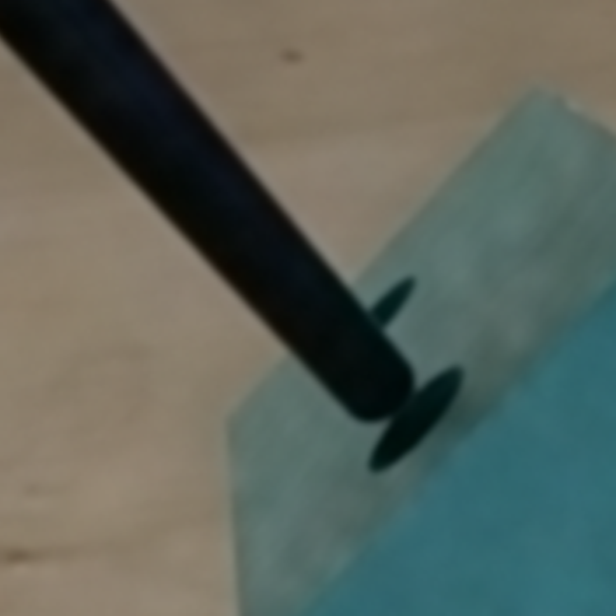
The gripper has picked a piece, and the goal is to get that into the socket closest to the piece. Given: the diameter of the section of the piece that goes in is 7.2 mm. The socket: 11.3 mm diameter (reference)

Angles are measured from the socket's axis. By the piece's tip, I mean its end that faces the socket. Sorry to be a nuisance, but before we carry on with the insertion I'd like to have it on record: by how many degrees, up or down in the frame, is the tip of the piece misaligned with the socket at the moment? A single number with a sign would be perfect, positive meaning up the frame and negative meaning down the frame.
-6.8°

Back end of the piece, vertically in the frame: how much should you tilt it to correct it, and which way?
6.8°, down

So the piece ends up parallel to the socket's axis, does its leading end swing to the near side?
Yes

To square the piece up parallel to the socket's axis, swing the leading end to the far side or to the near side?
Near side
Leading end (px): (390,401)
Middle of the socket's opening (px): (415,418)
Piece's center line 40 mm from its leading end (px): (51,14)
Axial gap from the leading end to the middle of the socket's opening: 2.6 mm
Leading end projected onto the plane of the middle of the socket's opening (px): (414,422)
